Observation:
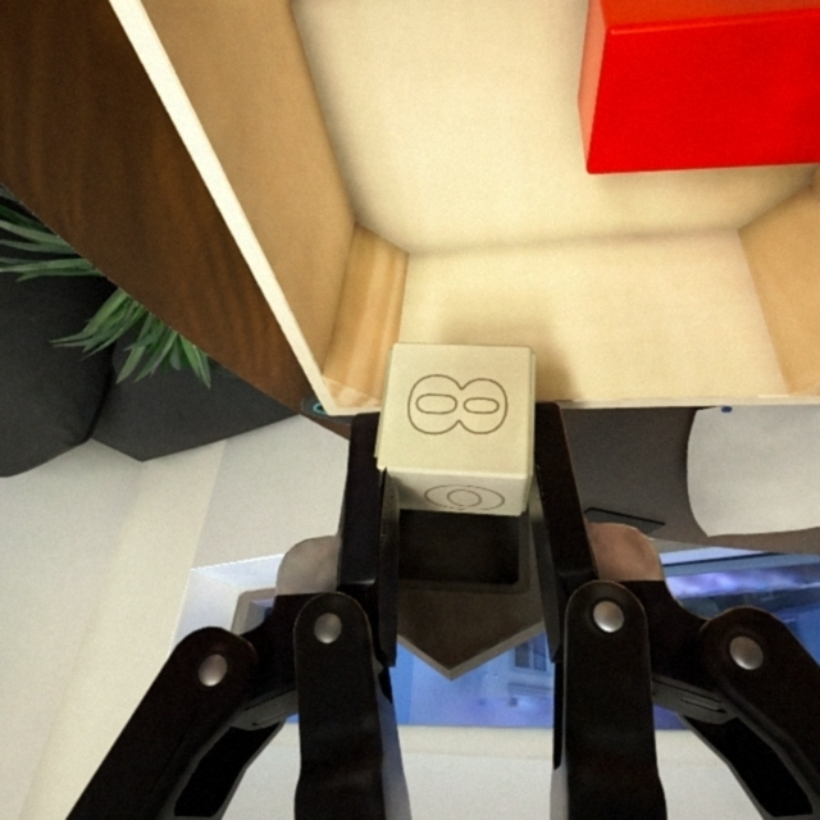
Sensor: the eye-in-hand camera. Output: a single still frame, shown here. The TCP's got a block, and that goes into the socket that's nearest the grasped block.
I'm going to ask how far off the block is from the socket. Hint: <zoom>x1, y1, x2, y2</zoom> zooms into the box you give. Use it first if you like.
<zoom>270, 320, 580, 630</zoom>
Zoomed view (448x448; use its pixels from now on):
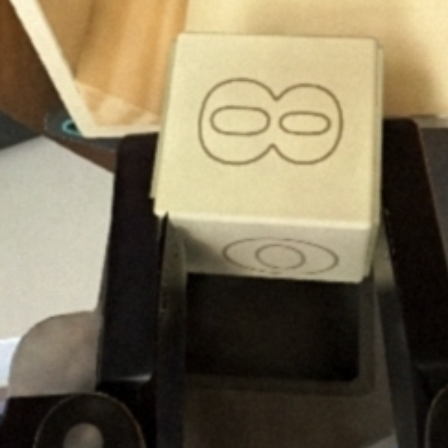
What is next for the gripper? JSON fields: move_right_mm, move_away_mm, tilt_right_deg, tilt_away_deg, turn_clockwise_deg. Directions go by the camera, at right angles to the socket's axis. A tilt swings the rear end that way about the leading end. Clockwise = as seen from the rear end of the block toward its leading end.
{"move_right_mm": -2.8, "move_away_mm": -7.7, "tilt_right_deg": 1, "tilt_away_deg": 9, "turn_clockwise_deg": -1}
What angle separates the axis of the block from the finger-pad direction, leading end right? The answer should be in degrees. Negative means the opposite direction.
0
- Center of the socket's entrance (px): (267, 292)
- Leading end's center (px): (278, 195)
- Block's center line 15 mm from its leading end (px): (275, 161)
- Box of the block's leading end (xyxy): [179, 114, 372, 285]
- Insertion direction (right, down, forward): [0.09, 0.54, 0.83]
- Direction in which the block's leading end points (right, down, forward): [0.10, 0.41, 0.91]
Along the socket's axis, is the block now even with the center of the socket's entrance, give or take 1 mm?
No
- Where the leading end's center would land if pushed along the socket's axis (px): (280, 253)
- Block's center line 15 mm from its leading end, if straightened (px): (276, 148)
